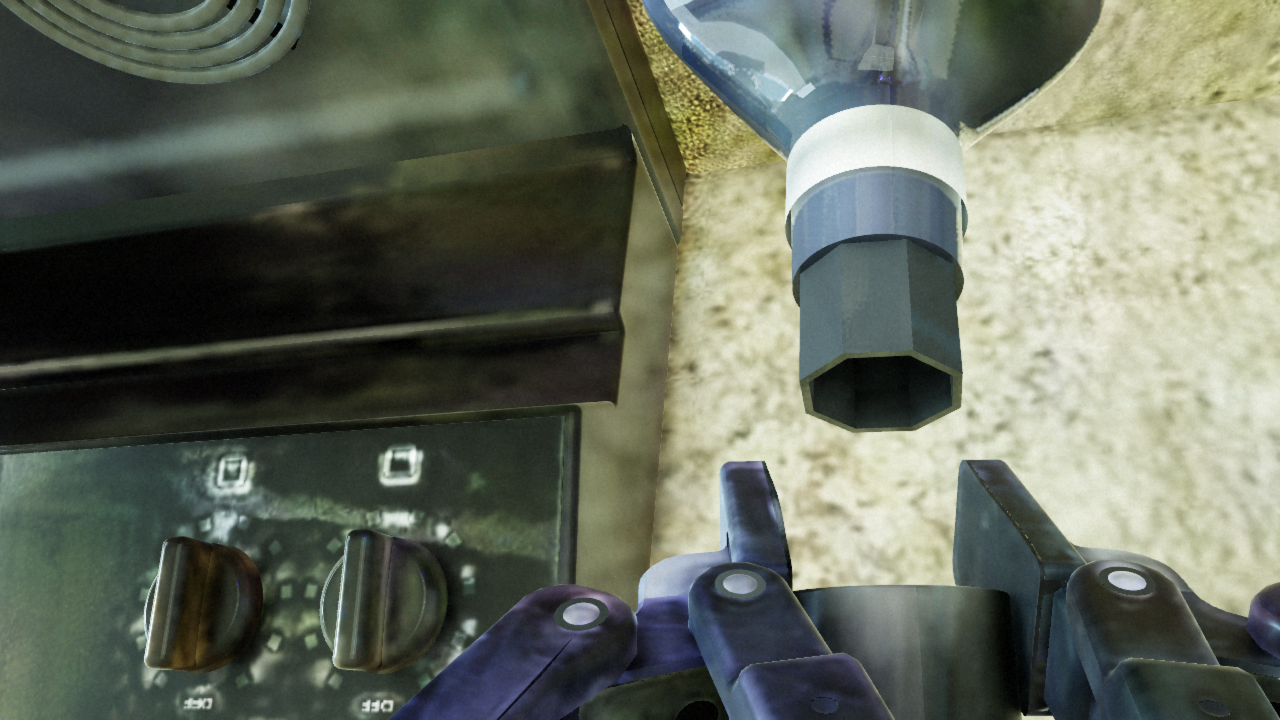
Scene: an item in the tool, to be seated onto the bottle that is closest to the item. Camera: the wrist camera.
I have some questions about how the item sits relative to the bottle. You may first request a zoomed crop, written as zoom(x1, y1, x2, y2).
zoom(500, 130, 1090, 720)
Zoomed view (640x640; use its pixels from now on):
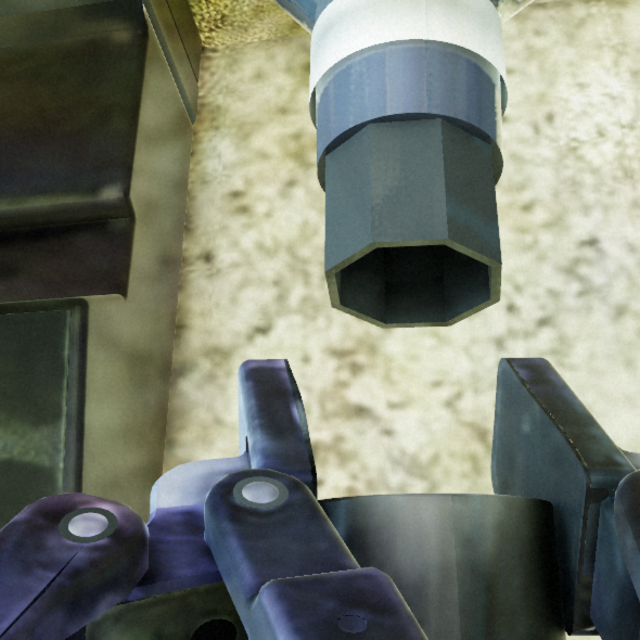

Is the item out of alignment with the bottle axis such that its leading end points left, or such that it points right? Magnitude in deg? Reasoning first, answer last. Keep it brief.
Leading end at (422, 505)
10 mm back along its center line: (427, 586)
If it were straight, that would be at (425, 583)
The difference has a component of 1.7 px right
At about 8.2 px/mm, that's 1.7 / 8.2 = 0.2 mm
Its tail end leans asin(0.2 / 10) = 1° that way, so its leading end points left
Answer: left, 1 degree

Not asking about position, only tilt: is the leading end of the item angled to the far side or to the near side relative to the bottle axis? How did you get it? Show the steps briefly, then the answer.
If it were straight, the item would be seen about 70° from end-on
It's seen about 85° from end-on
Its tail end leans 85 - 70 = 15° to the far side, so its leading end points to the near side
Answer: near side

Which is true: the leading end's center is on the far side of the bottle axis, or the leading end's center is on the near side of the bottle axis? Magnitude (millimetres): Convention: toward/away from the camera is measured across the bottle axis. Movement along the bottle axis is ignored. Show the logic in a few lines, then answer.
Leading end at (422, 505), bottle at (412, 286)
Gap along the axis ≈ 34.9 mm
Pushed straight on, it lands at (412, 275)
Its miss has a component of 11.6 px to the near side
Scale that way ≈ 3.53 px/mm
Offset = 11.6 / 3.53 = 3.3 mm
Answer: near side, 3.3 mm
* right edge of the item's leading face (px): (553, 504)
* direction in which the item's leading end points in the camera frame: [0.01, -0.95, 0.31]
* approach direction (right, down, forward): [0.09, -0.84, 0.53]
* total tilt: 15 degrees
